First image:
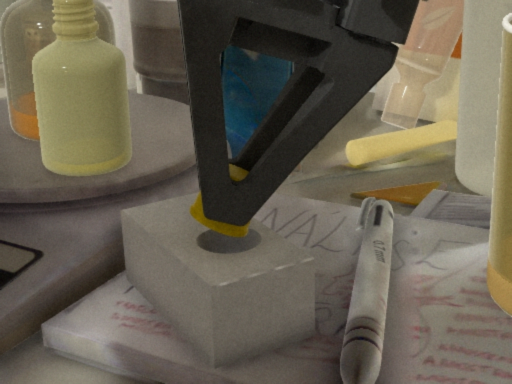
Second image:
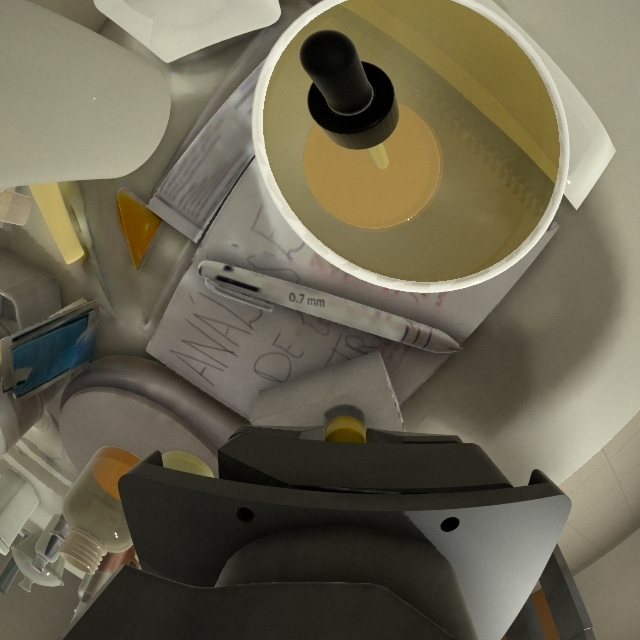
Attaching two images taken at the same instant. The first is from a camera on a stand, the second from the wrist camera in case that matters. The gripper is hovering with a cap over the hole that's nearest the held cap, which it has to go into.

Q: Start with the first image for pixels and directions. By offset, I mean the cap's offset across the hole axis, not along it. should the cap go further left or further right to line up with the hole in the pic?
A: further right

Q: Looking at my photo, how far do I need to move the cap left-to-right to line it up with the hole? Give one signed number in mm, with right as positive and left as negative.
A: +4 mm

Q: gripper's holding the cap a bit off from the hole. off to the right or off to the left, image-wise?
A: to the left

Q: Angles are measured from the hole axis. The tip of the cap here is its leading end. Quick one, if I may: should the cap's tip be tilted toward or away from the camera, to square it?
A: Away

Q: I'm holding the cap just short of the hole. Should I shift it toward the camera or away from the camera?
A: I should shift it away from the camera.

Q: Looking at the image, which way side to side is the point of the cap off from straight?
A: Left

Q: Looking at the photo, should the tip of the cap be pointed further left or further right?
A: It should be pointed further right.
